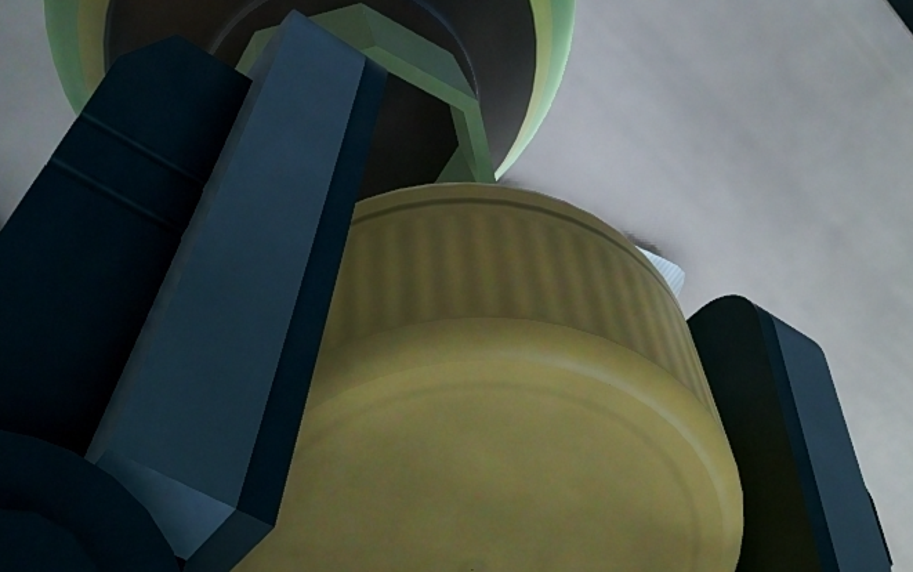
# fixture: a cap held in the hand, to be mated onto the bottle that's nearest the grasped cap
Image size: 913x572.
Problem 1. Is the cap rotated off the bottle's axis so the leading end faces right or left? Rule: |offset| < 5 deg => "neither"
right
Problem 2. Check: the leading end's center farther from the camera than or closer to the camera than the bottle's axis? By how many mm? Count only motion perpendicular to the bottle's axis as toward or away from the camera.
2.9 mm farther
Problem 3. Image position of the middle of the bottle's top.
(356, 191)
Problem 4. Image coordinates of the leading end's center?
(454, 388)
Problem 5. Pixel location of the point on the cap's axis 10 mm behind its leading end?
(465, 489)
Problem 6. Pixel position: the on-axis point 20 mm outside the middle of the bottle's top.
(383, 310)
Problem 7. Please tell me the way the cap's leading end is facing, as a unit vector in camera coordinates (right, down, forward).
[-0.06, -0.47, 0.88]
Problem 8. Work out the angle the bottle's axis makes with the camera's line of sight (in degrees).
26
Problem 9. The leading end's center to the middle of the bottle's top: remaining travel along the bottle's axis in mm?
27.2 mm
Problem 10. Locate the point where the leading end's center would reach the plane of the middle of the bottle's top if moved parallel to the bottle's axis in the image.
(400, 210)
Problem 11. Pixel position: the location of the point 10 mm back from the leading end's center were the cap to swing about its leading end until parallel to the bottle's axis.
(484, 488)
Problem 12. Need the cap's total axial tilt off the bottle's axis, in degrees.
6
